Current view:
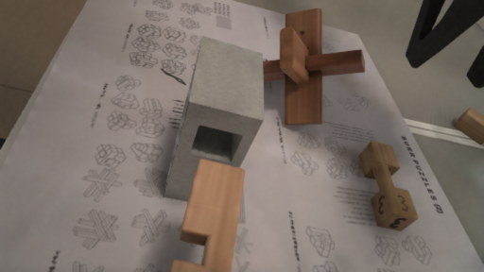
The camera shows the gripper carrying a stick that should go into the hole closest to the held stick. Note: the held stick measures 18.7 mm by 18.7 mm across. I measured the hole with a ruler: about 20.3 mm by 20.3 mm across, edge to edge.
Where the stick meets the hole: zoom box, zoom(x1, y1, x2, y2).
zoom(120, 32, 360, 272)
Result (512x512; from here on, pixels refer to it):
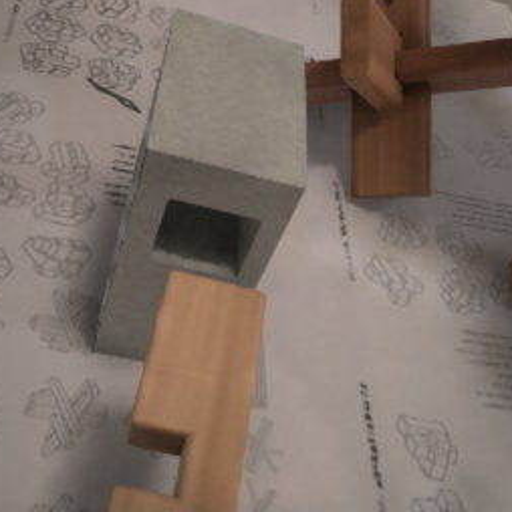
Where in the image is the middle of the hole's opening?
[204, 240]
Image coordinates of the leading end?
[210, 307]
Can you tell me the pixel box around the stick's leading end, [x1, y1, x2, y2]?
[156, 266, 268, 343]
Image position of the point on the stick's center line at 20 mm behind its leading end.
[191, 399]
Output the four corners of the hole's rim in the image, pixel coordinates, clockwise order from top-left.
[168, 197], [263, 220], [236, 279], [148, 259]
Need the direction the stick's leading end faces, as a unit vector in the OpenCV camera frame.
[0.12, -0.72, 0.68]
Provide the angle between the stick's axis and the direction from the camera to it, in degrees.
54
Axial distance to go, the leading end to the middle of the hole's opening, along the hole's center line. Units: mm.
20.9 mm
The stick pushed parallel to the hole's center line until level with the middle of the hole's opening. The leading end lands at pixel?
[217, 228]
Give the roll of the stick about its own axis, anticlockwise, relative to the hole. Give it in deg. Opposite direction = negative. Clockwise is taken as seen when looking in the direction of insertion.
+4
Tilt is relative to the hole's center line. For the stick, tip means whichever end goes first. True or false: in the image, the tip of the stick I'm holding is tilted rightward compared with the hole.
True
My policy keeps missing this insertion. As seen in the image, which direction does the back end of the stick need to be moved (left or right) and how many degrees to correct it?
Right, 5 degrees
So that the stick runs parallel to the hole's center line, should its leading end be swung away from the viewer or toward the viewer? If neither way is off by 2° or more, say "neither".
neither
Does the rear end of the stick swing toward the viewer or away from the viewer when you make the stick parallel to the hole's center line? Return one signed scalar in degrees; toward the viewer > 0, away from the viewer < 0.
+1
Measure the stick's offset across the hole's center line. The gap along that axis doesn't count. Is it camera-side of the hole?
Yes.
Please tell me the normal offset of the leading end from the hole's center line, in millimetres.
5.2
